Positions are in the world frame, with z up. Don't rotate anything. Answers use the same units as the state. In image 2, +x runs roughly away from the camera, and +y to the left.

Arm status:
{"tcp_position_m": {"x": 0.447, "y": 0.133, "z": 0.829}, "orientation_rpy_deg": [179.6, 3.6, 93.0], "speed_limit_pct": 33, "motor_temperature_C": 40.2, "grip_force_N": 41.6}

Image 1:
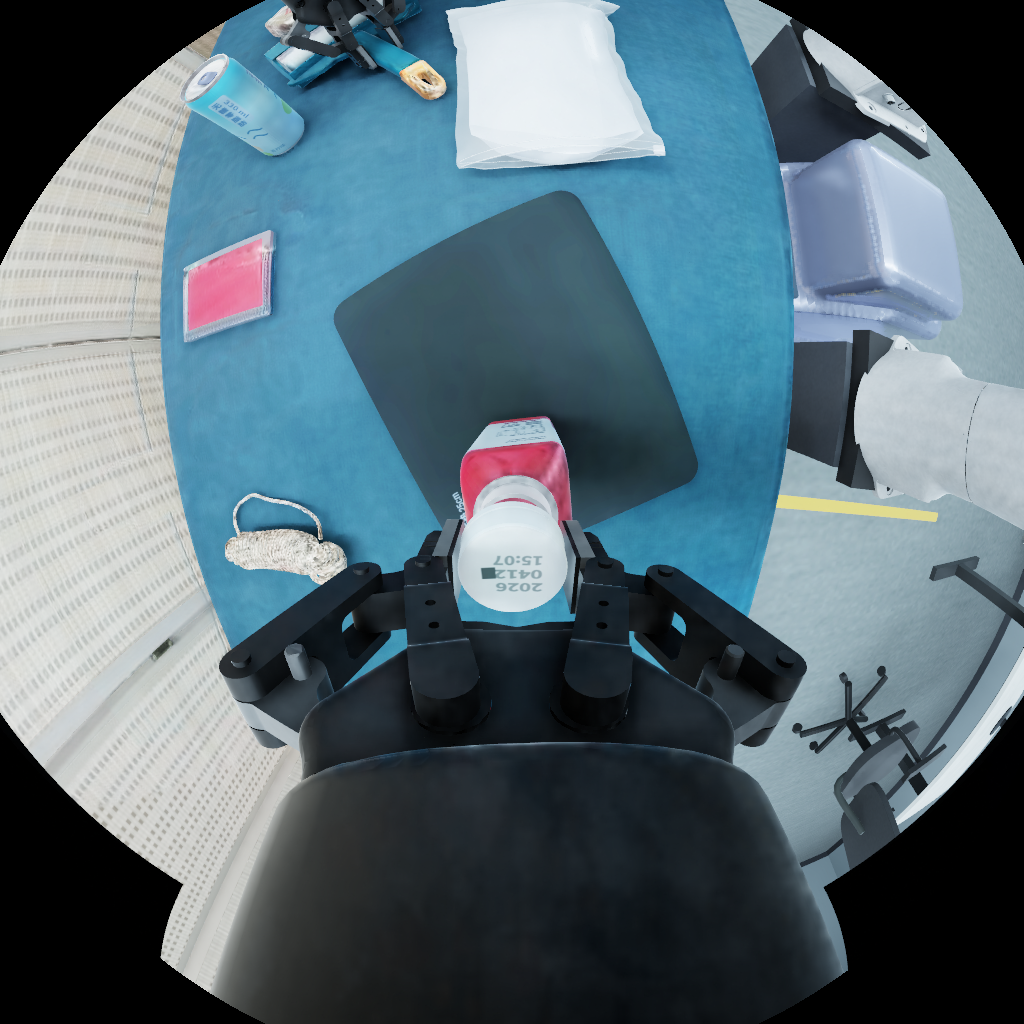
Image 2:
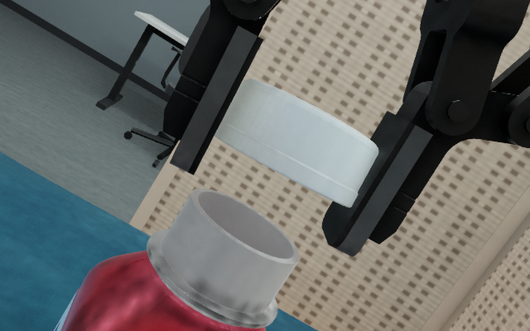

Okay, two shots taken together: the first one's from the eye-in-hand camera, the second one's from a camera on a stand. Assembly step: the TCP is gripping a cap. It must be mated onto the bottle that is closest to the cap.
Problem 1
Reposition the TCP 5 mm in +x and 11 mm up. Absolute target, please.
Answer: {"x": 0.452, "y": 0.133, "z": 0.840}
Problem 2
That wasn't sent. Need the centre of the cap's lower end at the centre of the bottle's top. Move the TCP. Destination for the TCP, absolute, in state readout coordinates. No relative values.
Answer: {"x": 0.447, "y": 0.133, "z": 0.812}
